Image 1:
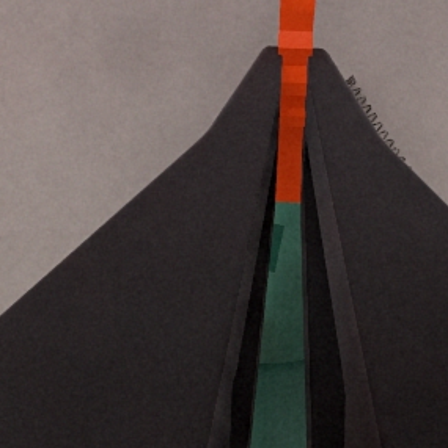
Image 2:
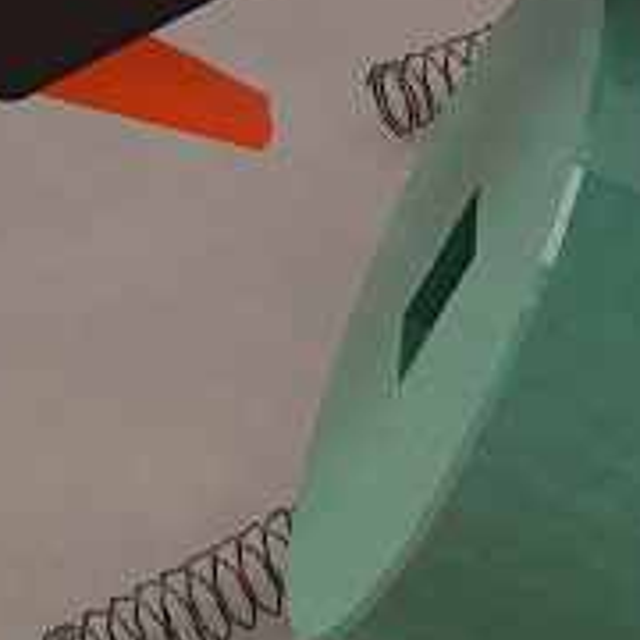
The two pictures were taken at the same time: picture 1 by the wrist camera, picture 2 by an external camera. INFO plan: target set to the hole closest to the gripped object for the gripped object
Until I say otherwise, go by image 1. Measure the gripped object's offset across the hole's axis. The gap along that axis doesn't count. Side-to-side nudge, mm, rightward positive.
-3.8 mm
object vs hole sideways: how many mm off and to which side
3.8 mm, right
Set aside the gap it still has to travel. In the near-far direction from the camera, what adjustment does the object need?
Move it farther from the camera.
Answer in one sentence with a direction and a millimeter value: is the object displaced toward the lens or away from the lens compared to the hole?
It is displaced 3.8 mm toward the lens.
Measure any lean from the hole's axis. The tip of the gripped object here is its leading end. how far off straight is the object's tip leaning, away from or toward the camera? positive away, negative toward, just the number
+7°
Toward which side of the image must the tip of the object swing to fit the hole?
Left
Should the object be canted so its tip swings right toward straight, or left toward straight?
Left
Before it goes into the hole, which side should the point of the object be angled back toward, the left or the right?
It should be angled back toward the left.
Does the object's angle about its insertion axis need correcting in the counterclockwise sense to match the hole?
No.
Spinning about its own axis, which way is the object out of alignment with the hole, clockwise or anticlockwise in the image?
It's out anticlockwise.
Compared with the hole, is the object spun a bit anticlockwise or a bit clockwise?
anticlockwise
